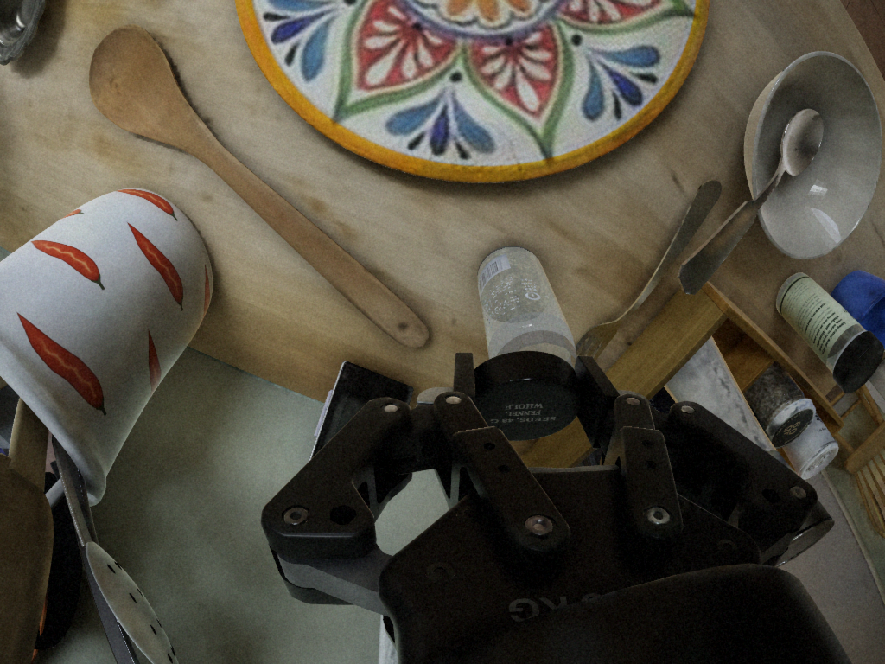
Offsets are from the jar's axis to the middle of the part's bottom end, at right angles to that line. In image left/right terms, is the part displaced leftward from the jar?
Yes
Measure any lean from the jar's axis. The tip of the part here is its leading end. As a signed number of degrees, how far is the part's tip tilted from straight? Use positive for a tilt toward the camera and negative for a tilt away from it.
+9°
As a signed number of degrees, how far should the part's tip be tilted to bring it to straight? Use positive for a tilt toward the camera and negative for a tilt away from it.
-9°
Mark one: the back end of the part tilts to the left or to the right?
left
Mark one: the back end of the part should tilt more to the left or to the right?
right
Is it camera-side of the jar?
Yes.
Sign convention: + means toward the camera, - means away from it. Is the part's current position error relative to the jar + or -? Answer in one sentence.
The error is +.
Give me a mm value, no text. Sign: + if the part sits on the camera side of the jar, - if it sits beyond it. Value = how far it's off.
16
